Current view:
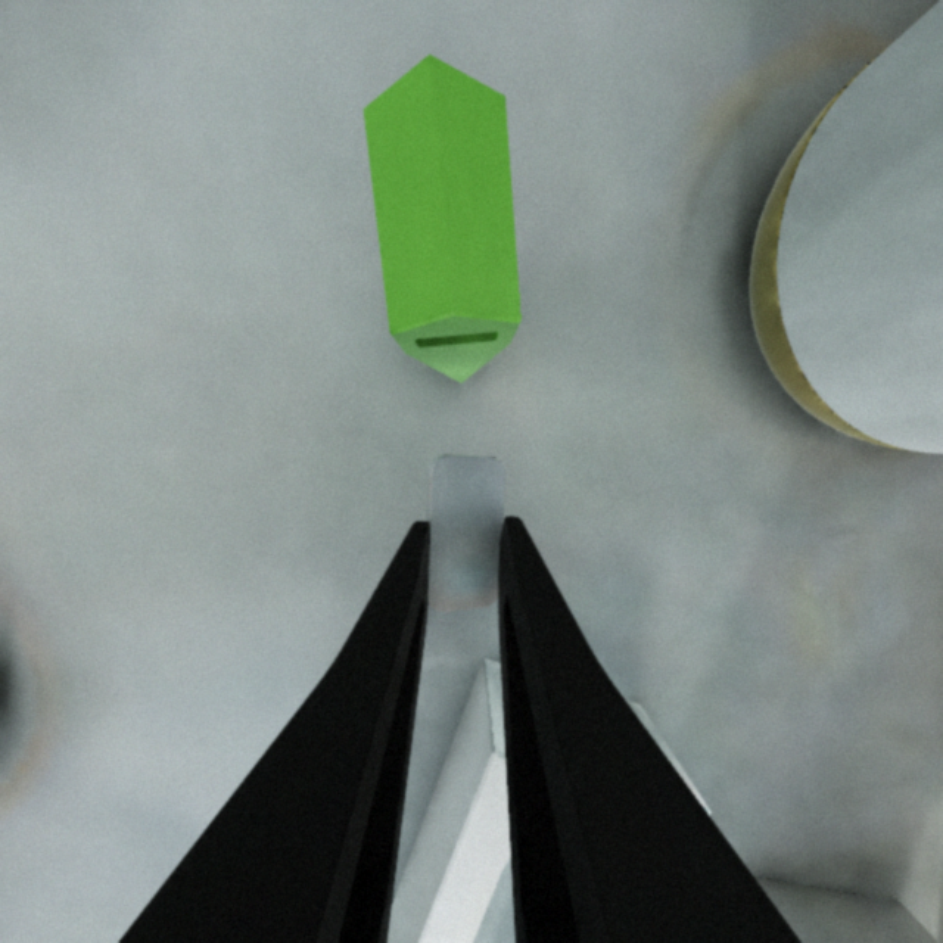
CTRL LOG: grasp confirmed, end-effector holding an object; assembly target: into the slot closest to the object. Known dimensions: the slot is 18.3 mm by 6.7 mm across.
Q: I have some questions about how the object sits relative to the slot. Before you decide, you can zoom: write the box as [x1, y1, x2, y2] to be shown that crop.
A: [230, 230, 600, 600]
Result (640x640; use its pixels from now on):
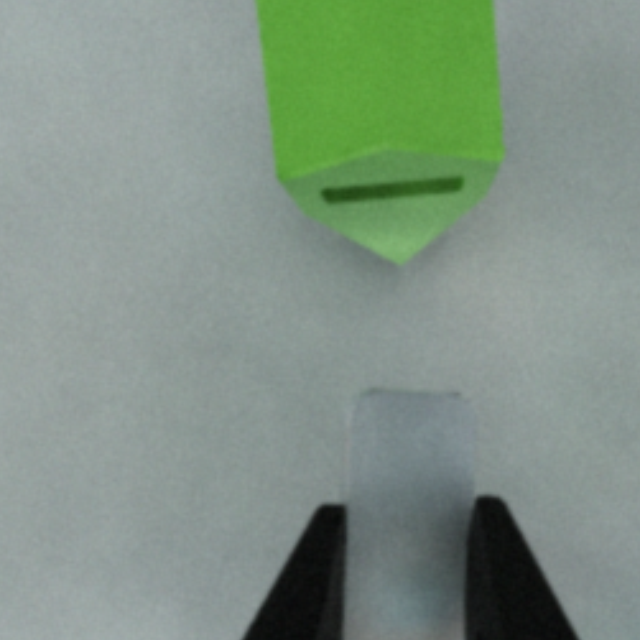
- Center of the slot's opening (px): (393, 190)
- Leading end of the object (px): (411, 390)
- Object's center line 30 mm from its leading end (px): (402, 606)
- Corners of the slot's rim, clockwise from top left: (318, 189), (466, 176), (461, 191), (326, 204)
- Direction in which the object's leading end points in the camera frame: [0.04, -1.00, -0.07]
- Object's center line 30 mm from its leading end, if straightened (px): (431, 601)
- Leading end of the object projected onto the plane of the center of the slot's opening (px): (392, 190)
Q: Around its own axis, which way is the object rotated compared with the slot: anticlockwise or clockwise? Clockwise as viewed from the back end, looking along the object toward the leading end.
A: Clockwise
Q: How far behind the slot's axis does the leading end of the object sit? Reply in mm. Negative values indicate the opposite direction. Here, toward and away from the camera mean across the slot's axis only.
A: -0.2
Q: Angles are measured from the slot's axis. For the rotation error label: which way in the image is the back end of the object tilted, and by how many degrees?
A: Left, 8°
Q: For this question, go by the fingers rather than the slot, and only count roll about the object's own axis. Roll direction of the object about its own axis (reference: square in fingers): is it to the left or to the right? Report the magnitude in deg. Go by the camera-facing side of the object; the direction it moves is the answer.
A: Right, 15°
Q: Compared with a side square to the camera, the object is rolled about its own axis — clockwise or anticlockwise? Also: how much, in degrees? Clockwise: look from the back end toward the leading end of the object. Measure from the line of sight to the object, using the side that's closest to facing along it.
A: Clockwise, 16°
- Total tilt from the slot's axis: 8°
